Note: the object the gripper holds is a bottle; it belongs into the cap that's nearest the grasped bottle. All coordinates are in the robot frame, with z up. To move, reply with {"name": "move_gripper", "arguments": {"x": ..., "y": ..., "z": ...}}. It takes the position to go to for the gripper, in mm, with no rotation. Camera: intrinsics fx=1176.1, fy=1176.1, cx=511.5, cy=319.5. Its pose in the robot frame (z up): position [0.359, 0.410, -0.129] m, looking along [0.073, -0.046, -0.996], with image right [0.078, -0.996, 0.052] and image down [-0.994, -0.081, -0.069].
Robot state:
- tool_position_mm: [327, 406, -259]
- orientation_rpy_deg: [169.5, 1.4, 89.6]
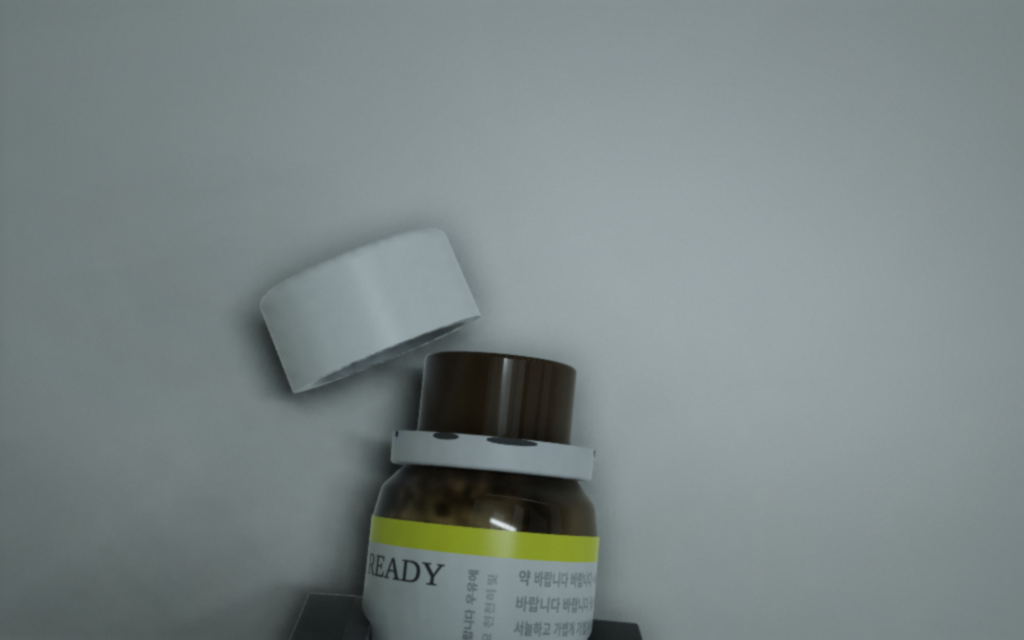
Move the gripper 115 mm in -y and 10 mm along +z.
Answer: {"name": "move_gripper", "arguments": {"x": 327, "y": 291, "z": -249}}
